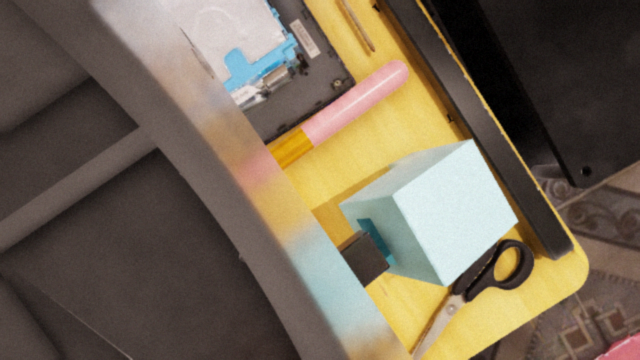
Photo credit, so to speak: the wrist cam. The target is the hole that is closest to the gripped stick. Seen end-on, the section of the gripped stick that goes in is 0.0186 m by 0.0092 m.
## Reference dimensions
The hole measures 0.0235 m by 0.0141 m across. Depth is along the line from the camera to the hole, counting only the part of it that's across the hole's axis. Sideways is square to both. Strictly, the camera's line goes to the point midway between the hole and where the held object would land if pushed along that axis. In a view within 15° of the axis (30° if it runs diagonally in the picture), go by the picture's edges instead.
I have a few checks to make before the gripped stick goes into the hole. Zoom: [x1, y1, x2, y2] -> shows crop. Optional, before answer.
[340, 190, 440, 290]
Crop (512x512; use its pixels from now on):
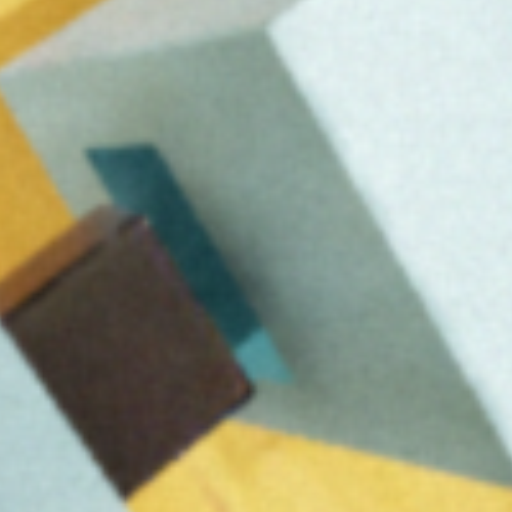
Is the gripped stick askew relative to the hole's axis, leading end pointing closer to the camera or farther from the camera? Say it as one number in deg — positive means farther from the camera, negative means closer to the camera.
-11
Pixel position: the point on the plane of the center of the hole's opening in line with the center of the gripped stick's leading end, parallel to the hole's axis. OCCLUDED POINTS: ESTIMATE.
(215, 267)
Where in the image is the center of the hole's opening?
(184, 262)
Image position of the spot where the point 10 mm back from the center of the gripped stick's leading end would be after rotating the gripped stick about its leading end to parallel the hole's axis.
(91, 362)
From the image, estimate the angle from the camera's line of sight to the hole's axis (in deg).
67 deg
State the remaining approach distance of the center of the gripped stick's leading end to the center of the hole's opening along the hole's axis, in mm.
4 mm
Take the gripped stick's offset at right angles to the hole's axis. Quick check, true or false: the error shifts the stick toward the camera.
True
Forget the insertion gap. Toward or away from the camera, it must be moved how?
Away from the camera
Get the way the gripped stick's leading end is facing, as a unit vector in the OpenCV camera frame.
[0.81, -0.56, 0.18]
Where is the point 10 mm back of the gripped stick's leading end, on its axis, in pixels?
(87, 365)
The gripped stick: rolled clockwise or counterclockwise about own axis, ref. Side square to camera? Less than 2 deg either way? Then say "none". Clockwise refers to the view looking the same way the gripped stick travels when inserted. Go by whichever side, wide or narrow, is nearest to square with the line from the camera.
Clockwise
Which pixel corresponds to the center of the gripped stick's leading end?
(182, 293)
